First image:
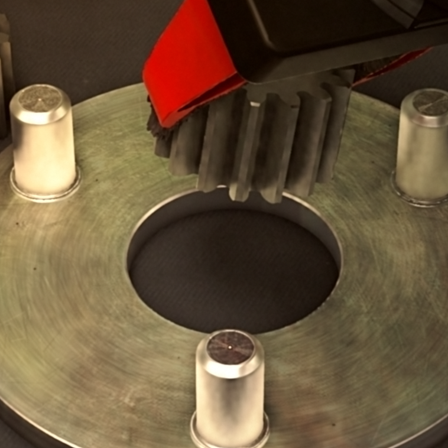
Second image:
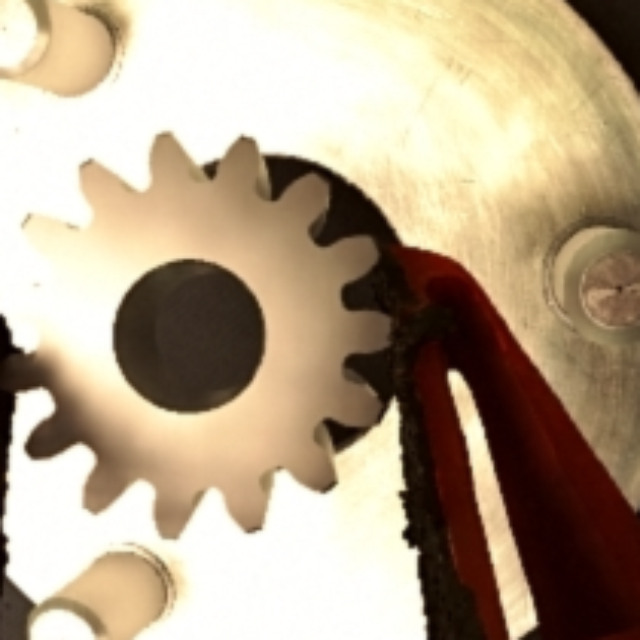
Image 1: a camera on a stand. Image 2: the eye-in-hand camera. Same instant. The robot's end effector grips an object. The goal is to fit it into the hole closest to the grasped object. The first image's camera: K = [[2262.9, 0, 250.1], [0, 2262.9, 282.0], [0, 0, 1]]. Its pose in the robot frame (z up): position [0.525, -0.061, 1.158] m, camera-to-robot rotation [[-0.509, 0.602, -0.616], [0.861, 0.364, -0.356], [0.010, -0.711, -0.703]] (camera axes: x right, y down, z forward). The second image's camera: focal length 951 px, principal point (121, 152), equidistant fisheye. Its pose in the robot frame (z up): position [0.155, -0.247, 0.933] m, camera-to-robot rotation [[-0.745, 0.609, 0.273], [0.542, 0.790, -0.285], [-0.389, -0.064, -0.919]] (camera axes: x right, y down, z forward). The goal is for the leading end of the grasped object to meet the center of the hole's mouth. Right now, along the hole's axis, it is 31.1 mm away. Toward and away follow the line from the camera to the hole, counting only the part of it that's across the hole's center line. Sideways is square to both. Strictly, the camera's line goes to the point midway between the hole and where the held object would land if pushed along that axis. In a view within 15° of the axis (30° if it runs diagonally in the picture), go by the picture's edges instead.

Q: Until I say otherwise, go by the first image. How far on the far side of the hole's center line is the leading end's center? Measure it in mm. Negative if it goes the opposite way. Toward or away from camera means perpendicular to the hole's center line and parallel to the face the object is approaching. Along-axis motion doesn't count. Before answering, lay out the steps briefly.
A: The first image: leading end at (243, 152), hole at (234, 257)
The second image: leading end at (214, 331), hole at (256, 314)
Let g be the gap along the axis, d the offset away from the first image's camera, and s the offset to the right in the first image
s ≈ 2.1 mm
In the first image it looks 23.7 mm out along the axis: 0.72 g + 0.7 d = 23.7
In the second image it looks 5.8 mm out along the axis: 0.27 g - 0.68 d - 0.68 s = 5.8
Solving: g = 31.2 mm, d = 1.8 mm
So: 1.8
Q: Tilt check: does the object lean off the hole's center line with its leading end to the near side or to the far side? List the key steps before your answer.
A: If it were straight, the object would be seen about 49° from end-on
It's seen about 59° from end-on
Its back end leans 59 - 49 = 10° to the far side, so its leading end points to the near side
So: near side
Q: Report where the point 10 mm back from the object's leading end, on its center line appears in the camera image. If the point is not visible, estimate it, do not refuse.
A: (250, 115)
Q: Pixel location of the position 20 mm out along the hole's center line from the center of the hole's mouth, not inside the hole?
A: (234, 194)
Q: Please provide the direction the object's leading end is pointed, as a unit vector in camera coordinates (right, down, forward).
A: [-0.15, 0.81, 0.57]
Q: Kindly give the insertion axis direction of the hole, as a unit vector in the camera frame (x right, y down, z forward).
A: [-0.01, 0.71, 0.70]
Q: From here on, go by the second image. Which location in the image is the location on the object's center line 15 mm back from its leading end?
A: (200, 334)
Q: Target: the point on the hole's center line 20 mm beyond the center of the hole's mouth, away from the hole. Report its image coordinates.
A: (219, 328)
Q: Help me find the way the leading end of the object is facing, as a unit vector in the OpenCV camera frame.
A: [0.20, 0.16, 0.97]
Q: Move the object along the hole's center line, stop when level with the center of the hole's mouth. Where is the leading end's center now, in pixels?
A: (273, 308)
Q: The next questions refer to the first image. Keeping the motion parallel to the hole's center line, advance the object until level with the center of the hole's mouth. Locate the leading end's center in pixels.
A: (242, 251)
